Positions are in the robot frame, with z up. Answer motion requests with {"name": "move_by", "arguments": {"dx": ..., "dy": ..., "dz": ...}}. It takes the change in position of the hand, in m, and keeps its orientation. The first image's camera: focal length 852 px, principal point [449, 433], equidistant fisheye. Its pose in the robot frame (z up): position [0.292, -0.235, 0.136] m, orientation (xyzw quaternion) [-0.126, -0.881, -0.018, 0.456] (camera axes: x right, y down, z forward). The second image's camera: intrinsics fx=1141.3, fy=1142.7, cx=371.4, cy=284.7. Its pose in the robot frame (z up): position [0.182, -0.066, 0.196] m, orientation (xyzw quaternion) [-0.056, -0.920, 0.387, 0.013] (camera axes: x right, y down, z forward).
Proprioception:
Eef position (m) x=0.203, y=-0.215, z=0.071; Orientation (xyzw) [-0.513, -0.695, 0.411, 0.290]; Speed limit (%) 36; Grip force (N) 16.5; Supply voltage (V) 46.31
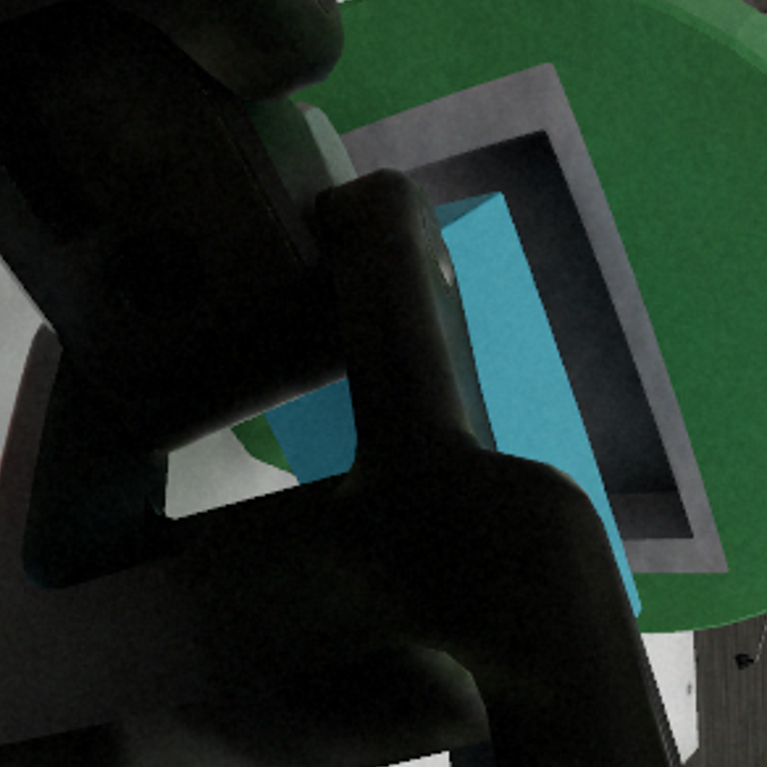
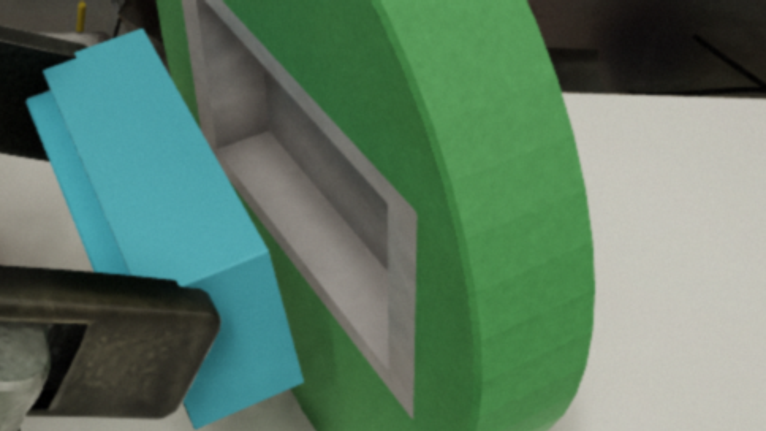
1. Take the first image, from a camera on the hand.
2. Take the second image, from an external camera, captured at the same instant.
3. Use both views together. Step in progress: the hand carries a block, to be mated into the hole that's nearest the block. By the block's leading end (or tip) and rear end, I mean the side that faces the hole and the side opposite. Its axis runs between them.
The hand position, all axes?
x=0.203, y=-0.215, z=0.071
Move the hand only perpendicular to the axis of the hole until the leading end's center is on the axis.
{"name": "move_by", "arguments": {"dx": 0.000, "dy": 0.000, "dz": 0.000}}
